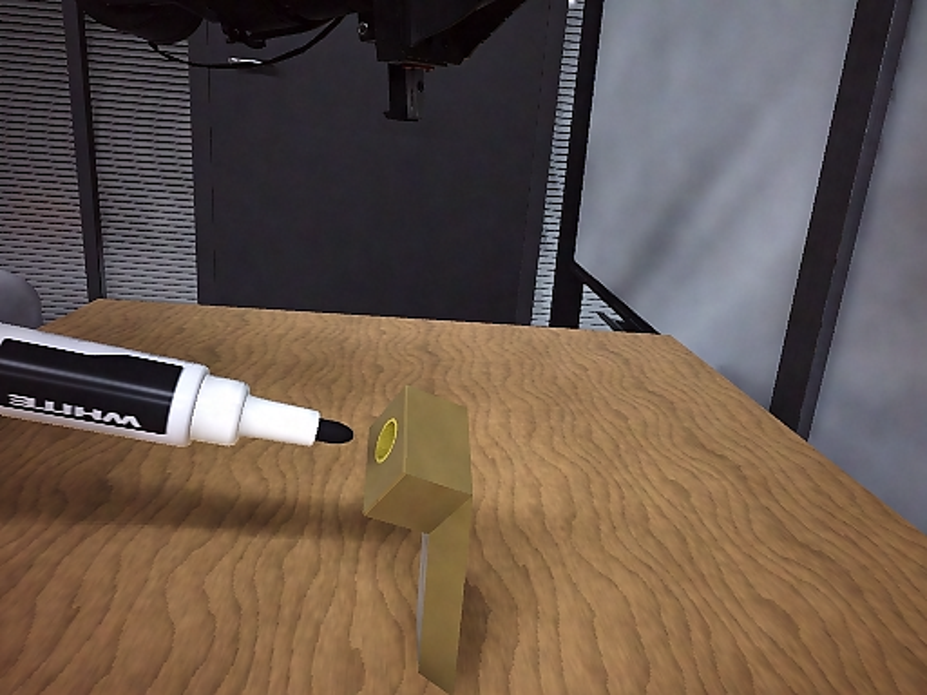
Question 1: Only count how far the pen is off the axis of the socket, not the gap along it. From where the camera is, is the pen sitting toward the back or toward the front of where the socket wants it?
front

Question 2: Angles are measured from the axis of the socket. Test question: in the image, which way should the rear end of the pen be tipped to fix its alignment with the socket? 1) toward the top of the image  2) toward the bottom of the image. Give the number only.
1

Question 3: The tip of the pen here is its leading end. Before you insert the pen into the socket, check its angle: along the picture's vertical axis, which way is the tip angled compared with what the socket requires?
Up

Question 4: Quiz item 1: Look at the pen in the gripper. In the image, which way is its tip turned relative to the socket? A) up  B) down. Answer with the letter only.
A

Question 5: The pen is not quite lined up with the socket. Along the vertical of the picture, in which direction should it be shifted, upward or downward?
Upward

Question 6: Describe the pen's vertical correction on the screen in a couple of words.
Move it up

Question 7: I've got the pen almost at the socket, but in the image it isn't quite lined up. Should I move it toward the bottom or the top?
top

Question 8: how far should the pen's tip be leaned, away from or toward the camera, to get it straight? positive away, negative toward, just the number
+12°

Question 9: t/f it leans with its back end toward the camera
false
